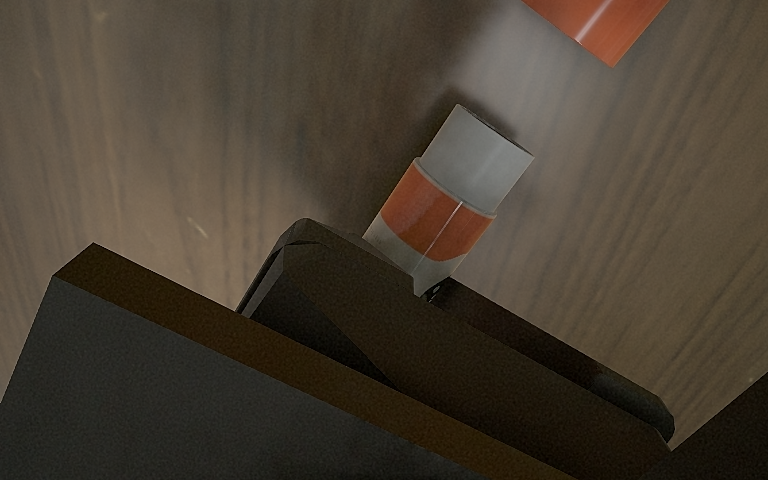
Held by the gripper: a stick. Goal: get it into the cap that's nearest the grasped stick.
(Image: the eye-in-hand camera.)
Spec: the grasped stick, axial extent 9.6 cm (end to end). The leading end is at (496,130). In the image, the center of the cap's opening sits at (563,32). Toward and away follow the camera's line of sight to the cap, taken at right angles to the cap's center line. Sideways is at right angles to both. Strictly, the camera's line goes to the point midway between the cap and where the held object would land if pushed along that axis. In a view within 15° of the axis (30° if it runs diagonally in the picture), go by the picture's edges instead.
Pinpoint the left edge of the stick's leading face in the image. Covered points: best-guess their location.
(457,103)

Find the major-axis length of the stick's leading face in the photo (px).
94

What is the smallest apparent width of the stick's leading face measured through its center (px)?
4

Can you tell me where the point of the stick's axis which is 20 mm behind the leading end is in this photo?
(451,192)

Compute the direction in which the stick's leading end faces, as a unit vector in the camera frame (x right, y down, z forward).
[0.53, -0.78, -0.33]

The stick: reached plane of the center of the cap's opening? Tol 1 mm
No

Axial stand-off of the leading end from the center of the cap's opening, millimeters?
26.8 mm

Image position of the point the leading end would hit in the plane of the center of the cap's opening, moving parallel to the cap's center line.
(569,36)

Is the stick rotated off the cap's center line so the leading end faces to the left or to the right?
Left

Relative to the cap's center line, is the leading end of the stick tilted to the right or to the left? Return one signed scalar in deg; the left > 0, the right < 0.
3

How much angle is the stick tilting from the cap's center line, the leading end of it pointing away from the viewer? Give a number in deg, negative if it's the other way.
10
